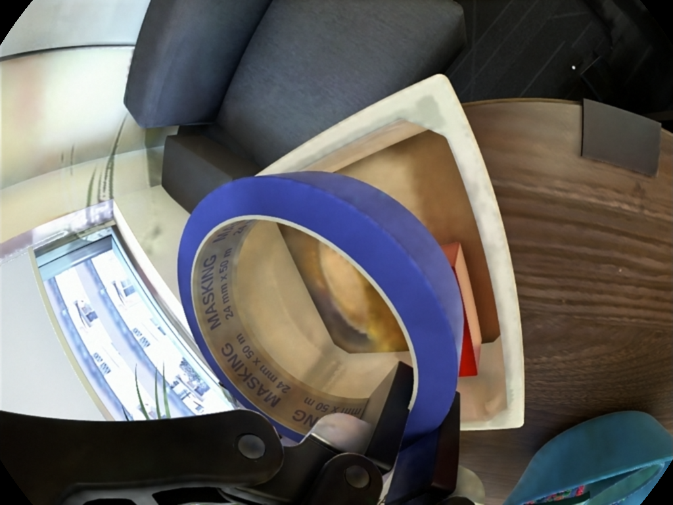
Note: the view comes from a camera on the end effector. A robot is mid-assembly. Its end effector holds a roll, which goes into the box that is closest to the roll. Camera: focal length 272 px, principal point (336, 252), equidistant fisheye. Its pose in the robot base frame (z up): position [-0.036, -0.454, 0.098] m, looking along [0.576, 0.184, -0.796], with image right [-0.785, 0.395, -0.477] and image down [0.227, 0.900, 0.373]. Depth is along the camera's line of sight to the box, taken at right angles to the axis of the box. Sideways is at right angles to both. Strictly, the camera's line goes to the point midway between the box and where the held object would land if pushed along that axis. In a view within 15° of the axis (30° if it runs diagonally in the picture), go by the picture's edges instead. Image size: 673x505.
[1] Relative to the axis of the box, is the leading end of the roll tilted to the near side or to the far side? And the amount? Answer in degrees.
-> 5.6 degrees to the far side
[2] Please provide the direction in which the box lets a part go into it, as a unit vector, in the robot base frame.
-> [0.00, 0.00, -1.00]
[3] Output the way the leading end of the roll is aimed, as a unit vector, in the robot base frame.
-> [0.08, 0.06, -1.00]
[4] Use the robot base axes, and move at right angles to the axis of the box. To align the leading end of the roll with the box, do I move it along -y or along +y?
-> +y
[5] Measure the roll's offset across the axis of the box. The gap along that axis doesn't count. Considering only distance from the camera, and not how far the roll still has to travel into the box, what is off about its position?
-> It is too close to the camera
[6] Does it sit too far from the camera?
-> No.
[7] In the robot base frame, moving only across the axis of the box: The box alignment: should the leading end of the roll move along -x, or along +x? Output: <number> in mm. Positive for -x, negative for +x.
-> -2.3
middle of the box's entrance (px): (336, 326)
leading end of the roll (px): (317, 316)
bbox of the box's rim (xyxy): [199, 102, 509, 420]
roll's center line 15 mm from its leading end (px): (293, 339)
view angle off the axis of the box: 48.2 degrees
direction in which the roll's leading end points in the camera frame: [0.44, -0.30, 0.85]
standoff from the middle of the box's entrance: 9.1 mm
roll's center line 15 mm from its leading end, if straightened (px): (292, 342)
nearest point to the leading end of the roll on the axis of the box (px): (324, 340)
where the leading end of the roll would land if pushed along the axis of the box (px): (330, 303)
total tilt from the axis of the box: 5.6 degrees
